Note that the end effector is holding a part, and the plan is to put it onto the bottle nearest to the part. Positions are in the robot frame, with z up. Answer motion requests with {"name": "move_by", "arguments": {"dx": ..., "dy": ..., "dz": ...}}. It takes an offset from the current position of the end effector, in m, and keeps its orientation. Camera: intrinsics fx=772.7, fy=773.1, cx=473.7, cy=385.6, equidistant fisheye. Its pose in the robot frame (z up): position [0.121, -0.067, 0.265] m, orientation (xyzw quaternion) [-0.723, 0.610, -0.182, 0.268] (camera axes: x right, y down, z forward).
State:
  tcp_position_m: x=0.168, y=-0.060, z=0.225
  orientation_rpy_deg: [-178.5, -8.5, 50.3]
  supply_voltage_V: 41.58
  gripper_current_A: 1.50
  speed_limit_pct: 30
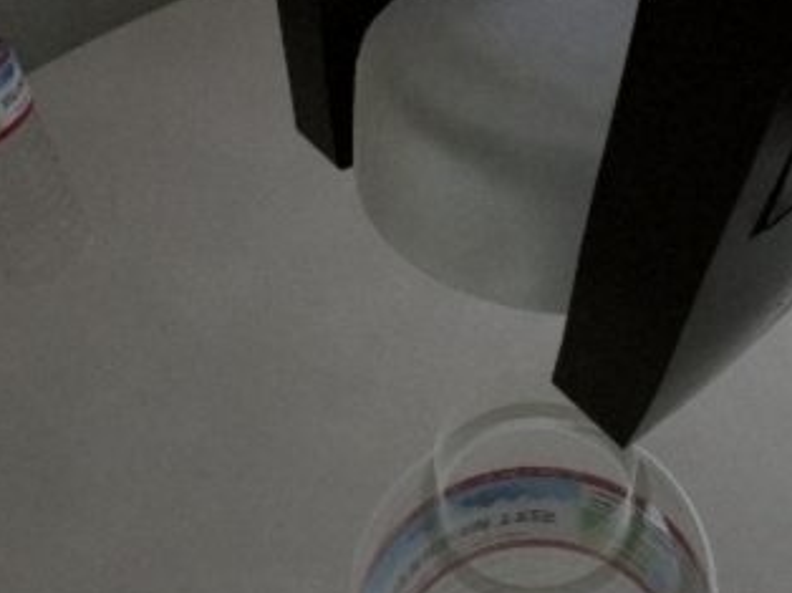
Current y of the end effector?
-0.060 m

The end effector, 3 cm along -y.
{"name": "move_by", "arguments": {"dx": 0.000, "dy": -0.030, "dz": 0.000}}
